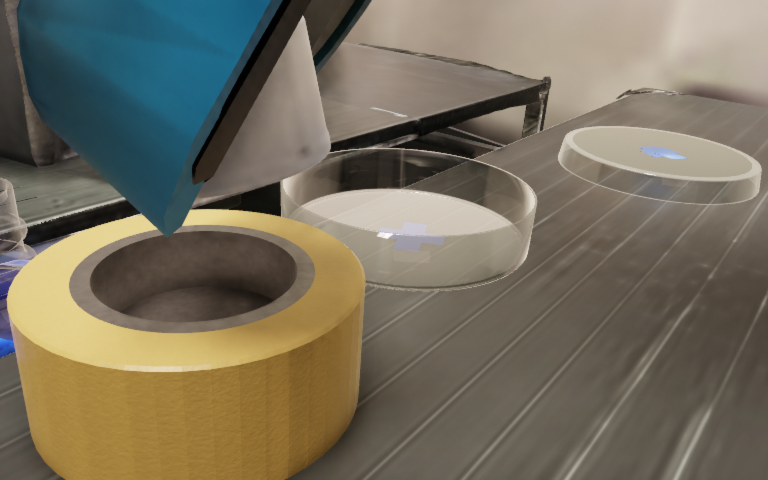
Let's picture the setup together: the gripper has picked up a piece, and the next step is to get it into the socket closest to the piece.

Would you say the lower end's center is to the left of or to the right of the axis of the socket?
right

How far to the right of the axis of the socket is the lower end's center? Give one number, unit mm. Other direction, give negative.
6.8

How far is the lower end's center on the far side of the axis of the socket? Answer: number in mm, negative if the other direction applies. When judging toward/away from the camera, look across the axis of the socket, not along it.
-6.6

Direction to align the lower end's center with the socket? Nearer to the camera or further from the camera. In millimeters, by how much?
further, 6.6 mm

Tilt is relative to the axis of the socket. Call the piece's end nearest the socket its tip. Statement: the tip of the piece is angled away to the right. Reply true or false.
true

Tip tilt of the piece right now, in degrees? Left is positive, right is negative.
-10°

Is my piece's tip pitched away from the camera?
No.

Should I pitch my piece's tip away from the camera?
Yes.
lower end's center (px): [227, 163]
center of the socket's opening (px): [197, 270]
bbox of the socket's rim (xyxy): [90, 231, 296, 321]
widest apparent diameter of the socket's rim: 207 px
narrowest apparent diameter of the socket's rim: 90 px
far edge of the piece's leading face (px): [225, 139]
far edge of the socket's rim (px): [197, 231]
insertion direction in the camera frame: [-0.07, 0.91, 0.41]
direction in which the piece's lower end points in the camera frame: [0.13, 0.91, 0.40]
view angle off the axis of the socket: 63 deg
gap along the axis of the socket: 26.1 mm
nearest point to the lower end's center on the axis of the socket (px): [191, 153]
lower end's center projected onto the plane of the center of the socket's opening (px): [231, 283]
